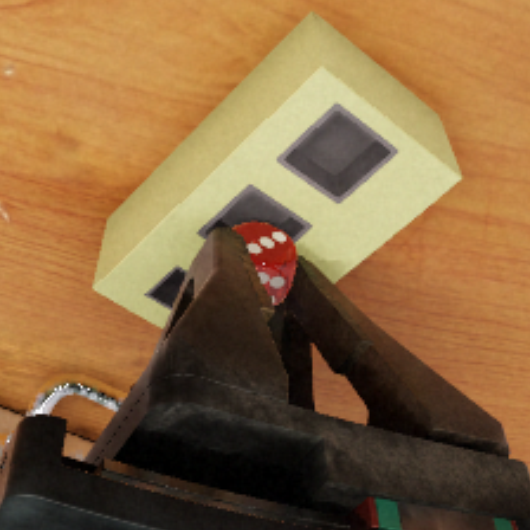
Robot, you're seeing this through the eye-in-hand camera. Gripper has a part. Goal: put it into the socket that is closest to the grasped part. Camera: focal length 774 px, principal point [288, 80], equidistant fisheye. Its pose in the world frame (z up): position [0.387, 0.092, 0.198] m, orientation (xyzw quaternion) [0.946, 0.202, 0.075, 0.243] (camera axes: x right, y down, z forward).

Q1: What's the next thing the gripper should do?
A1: Roll the part 21° clockwise, as seen from its tail end. Then push it straight in.
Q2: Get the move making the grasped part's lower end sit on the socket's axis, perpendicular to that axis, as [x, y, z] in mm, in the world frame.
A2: [-0.1, 0.3, 0.0]
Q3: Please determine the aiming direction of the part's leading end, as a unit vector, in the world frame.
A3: [-0.01, -0.04, -1.00]
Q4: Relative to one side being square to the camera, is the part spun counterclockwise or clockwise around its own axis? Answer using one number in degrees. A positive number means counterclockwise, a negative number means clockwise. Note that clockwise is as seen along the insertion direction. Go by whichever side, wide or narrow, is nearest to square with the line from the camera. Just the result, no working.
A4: -22
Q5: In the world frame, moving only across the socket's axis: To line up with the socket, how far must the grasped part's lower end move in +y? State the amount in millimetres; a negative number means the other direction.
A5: 0.3
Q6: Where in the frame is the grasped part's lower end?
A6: [254, 245]
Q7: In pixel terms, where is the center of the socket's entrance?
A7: [254, 230]
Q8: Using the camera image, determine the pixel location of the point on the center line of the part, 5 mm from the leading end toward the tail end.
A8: [255, 258]
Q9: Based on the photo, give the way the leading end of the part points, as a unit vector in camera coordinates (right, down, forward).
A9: [-0.07, -0.47, 0.88]
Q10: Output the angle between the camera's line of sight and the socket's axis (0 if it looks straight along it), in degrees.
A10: 40°
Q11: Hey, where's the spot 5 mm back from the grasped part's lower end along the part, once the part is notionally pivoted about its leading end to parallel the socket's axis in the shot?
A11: [254, 258]
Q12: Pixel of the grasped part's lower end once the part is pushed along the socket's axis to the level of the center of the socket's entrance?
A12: [254, 230]
